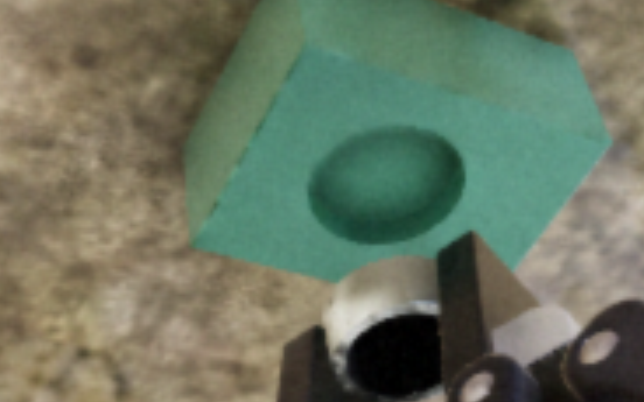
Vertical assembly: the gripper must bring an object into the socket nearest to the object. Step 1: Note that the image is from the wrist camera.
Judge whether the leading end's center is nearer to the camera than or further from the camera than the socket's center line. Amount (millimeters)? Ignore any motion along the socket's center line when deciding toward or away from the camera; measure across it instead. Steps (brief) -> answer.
Leading end at [396, 306], socket at [387, 187]
Gap along the axis ≈ 36.7 mm
Pushed straight in, it lands at [364, 160]
Its miss has a component of 31.0 px nearer to the camera
Scale that way ≈ 3.98 px/mm
Offset = 31.0 / 3.98 = 7.8 mm
Final answer: Nearer, 7.8 mm
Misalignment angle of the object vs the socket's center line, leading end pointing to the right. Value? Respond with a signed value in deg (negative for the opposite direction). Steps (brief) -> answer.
Leading end at [396, 306]
10 mm back along its center line: [406, 352]
If it were straight, that would be at [406, 353]
The difference has a component of 0.3 px to the left
At about 6.35 px/mm, that's 0.3 / 6.35 = 0.0 mm
Its back end leans asin(0.0 / 10) = 0° that way
Final answer: 0
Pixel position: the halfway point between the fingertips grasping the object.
[411, 324]
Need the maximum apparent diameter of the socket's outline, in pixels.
159 px
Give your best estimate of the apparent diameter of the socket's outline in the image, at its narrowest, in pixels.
116 px
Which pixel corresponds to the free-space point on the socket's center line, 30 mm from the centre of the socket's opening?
[414, 304]
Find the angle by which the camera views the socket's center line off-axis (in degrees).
43°
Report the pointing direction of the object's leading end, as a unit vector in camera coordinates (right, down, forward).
[-0.17, -0.66, 0.73]
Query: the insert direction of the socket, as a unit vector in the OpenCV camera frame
[-0.18, -0.67, 0.72]
